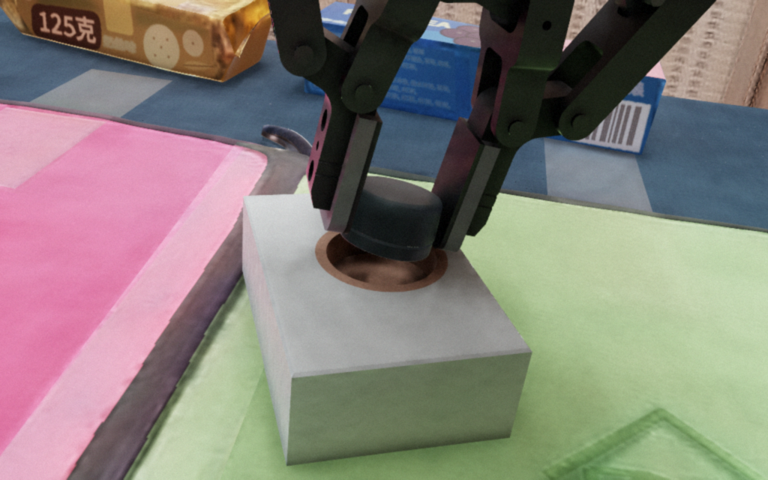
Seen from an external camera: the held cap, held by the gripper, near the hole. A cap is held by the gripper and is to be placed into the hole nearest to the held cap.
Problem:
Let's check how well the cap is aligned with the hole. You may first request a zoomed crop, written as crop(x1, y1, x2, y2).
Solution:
crop(220, 130, 430, 340)
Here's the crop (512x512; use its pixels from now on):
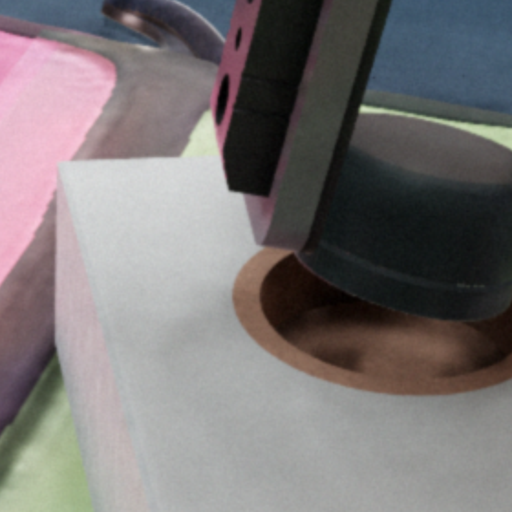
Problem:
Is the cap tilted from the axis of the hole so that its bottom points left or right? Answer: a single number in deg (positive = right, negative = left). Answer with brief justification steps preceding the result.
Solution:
Bottom at [400, 276]
10 mm back along its center line: [419, 204]
If it were straight, that would be at [409, 208]
The difference has a component of 9.9 px right
At about 7.89 px/mm, that's 9.9 / 7.89 = 1.3 mm
Its rear end leans asin(1.3 / 10) = 7° that way, so its bottom points left
Answer: -7
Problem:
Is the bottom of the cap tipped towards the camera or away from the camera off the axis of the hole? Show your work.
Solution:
If it were straight, the cap would be seen about 60° from end-on
It's seen about 71° from end-on
Its rear end leans 71 - 60 = 11° away from the camera, so its bottom points towards the camera
Answer: towards
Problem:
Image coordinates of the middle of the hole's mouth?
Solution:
[395, 303]
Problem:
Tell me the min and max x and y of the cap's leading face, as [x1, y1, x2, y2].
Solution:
[290, 232, 510, 323]
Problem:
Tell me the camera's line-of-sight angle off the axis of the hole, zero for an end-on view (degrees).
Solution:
59 degrees
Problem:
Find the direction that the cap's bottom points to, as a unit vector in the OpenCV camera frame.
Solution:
[-0.24, 0.92, 0.32]
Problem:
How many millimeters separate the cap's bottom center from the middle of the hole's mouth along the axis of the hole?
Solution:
3.9 mm
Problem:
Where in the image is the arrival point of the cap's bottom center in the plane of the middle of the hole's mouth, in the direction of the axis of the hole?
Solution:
[397, 301]
